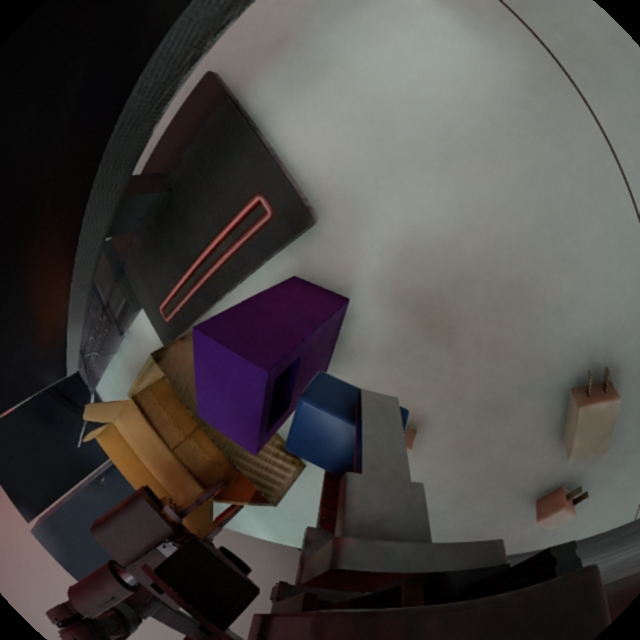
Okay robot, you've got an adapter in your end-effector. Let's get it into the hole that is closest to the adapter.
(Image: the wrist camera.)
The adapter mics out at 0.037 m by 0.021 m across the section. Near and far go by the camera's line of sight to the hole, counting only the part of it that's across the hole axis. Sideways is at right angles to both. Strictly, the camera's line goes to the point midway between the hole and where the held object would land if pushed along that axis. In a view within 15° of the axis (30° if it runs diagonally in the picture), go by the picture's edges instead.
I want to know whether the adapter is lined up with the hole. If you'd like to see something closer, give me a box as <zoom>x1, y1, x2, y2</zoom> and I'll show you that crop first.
<zoom>190, 320, 380, 510</zoom>
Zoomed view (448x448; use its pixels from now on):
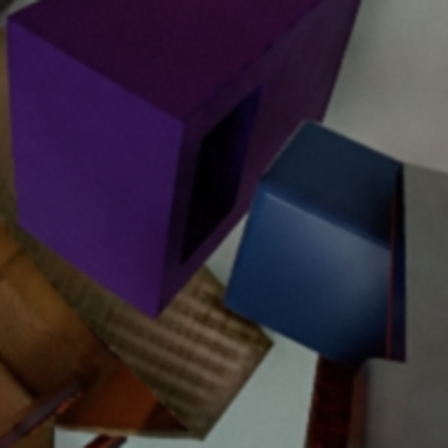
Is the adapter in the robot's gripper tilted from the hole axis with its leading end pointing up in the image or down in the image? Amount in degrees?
down, 2.0°
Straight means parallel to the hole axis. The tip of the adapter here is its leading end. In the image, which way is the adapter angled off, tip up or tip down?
Tip down
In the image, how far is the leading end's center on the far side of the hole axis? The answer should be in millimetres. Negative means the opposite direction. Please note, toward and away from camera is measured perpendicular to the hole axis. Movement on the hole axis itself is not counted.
-7.9
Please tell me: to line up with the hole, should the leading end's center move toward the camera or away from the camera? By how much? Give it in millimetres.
away, 7.9 mm
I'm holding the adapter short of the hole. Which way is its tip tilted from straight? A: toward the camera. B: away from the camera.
A
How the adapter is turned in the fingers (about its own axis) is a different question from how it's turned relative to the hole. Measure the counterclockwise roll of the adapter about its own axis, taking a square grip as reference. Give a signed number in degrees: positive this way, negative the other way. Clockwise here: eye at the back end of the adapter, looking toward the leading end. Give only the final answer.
-1.8
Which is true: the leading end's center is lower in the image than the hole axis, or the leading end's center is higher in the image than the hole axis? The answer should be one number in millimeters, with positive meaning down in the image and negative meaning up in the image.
2.2
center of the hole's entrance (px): (219, 179)
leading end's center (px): (255, 212)
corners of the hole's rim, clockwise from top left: (200, 139), (265, 79), (233, 207), (178, 269)
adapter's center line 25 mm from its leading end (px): (377, 270)
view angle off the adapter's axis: 80.4°
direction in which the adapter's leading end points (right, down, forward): [-0.89, -0.39, 0.23]
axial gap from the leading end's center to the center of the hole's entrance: 11.5 mm
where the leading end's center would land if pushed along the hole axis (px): (204, 183)
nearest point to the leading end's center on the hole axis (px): (268, 206)
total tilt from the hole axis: 3.3°
